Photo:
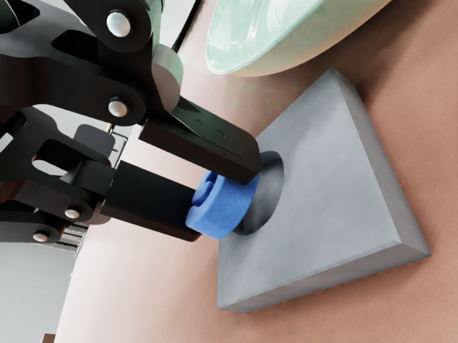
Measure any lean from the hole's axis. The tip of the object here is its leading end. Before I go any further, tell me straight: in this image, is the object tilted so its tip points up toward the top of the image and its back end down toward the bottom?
No

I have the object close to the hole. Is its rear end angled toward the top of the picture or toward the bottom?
Top

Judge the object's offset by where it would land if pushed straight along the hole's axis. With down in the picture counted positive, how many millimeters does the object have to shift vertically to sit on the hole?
-5.9 mm

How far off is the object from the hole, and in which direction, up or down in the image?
5.9 mm down

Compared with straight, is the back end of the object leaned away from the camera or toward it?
Away from the camera

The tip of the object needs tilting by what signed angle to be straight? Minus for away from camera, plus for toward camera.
-9°

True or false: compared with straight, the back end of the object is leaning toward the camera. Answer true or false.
false
